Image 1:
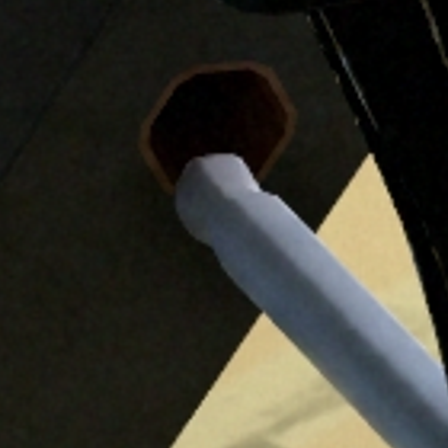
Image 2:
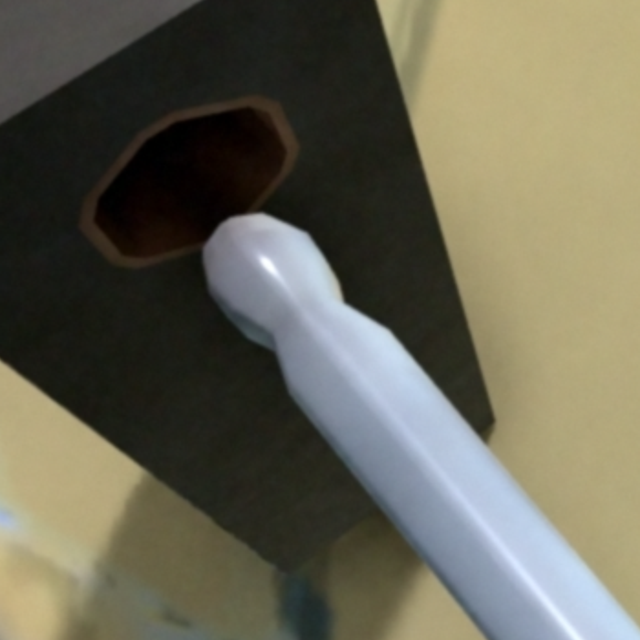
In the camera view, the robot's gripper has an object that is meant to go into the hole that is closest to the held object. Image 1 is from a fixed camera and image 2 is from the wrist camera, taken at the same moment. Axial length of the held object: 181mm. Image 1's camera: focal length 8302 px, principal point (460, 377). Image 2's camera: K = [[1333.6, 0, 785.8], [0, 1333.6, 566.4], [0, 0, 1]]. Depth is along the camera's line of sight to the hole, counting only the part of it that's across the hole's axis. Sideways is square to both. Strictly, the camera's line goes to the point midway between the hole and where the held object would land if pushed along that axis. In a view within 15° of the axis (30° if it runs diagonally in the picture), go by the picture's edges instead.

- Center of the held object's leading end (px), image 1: (203, 183)
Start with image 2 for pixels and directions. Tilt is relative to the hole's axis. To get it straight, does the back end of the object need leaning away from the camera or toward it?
Away from the camera
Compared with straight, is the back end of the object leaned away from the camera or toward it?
Toward the camera
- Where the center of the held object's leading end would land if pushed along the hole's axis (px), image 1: (194, 167)
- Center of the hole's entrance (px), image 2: (195, 184)
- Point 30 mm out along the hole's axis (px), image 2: (536, 599)
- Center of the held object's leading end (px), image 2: (242, 245)
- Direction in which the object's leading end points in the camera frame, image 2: [-0.65, -0.72, 0.24]
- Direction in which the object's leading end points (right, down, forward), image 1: [-0.39, -0.40, 0.83]
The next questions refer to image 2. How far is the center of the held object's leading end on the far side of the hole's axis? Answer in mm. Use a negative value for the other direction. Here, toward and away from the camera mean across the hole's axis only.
+3.7
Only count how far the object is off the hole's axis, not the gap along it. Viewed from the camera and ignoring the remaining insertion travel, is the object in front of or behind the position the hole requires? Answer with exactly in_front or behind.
behind
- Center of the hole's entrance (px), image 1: (217, 130)
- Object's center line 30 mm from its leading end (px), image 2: (555, 624)
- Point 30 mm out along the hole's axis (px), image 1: (326, 335)
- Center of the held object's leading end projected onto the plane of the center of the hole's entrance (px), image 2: (216, 213)
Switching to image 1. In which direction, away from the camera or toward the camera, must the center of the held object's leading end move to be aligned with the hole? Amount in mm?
Toward, 2.2 mm
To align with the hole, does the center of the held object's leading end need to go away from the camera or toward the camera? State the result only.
Toward
